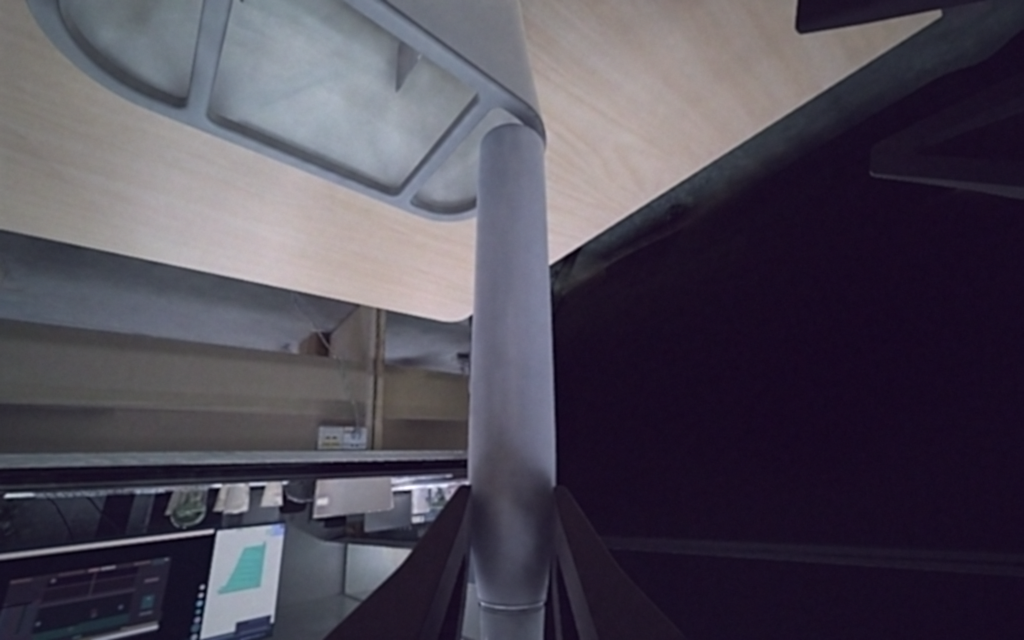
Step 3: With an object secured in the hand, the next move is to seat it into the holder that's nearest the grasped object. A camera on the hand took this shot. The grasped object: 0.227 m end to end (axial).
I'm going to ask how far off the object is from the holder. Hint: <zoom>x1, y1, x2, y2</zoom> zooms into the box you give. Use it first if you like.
<zoom>270, 0, 750, 480</zoom>
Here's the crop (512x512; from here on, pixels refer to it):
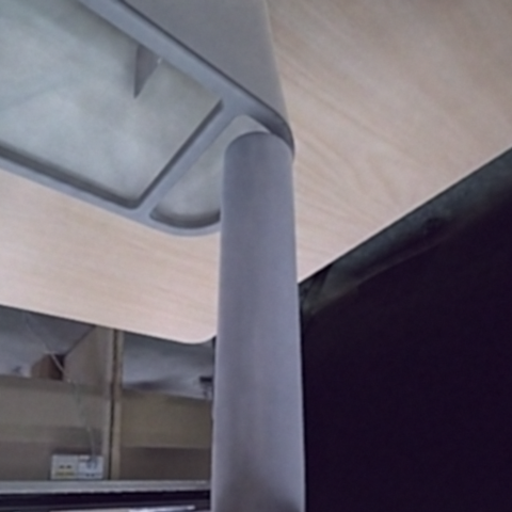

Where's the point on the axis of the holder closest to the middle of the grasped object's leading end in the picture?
x=218, y=197

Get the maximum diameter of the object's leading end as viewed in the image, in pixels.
68

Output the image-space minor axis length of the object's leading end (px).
52

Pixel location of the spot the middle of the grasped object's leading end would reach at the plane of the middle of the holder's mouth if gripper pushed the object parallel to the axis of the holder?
x=256, y=146

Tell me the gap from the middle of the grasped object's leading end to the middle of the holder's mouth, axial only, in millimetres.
5.4

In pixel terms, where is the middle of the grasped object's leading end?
x=257, y=157

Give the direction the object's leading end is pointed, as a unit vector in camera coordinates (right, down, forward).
[0.00, -0.92, 0.38]

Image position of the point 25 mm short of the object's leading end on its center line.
x=257, y=213

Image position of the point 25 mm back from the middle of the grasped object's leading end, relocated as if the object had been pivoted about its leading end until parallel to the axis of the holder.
x=264, y=213

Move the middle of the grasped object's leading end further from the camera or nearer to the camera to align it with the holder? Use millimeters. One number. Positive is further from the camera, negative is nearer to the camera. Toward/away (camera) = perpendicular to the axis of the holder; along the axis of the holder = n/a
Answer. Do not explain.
19.1

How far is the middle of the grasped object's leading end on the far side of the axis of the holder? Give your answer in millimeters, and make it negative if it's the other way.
-19.1

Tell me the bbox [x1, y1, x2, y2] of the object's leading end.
[224, 129, 291, 181]

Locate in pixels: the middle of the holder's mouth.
x=217, y=187

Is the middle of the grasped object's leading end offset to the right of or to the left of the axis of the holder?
Right

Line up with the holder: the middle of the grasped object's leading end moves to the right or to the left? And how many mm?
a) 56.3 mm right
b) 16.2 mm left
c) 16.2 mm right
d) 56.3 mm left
b

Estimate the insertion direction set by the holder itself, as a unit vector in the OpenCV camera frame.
[-0.09, -0.92, 0.38]

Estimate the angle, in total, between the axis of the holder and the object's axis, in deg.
5
